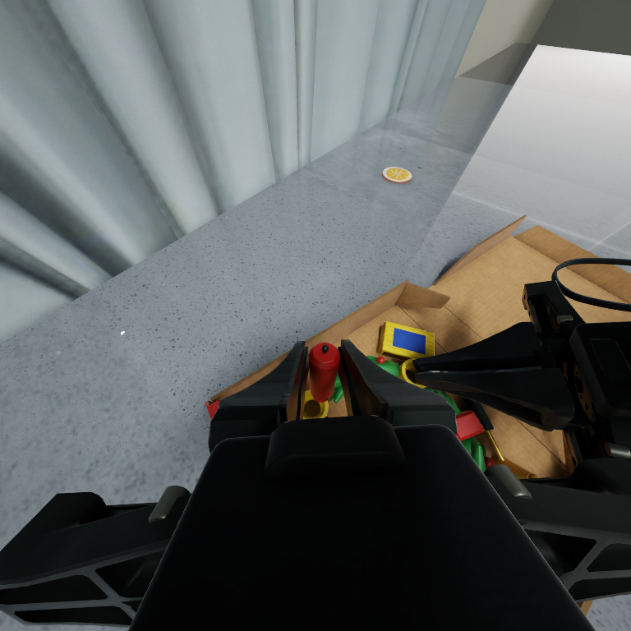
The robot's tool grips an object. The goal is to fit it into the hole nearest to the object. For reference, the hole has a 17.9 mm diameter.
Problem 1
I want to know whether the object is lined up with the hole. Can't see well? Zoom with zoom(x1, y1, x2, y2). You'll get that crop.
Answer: zoom(280, 340, 380, 440)
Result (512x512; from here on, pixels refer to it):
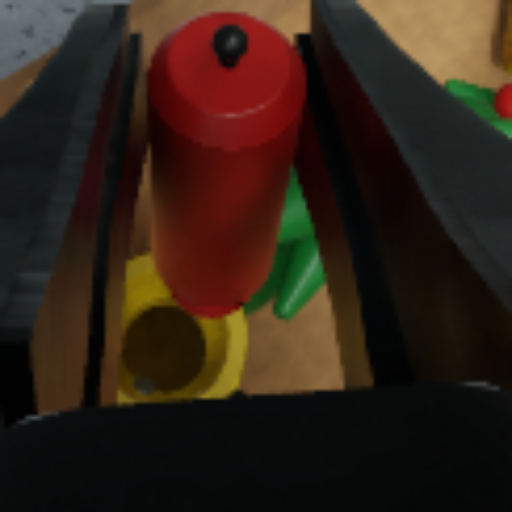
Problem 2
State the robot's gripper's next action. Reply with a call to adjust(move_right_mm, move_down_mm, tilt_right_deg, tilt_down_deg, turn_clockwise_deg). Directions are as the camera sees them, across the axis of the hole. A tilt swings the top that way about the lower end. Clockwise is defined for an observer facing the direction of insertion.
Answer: adjust(-6.0, 5.7, 0, 12, 0)
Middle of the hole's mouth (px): [164, 336]
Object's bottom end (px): [209, 277]
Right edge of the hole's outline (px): [229, 336]
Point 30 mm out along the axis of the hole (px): [167, 302]
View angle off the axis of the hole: 7°
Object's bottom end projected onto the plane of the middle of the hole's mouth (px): [205, 294]
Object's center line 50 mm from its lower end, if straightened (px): [234, 179]
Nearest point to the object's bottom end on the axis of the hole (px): [165, 322]
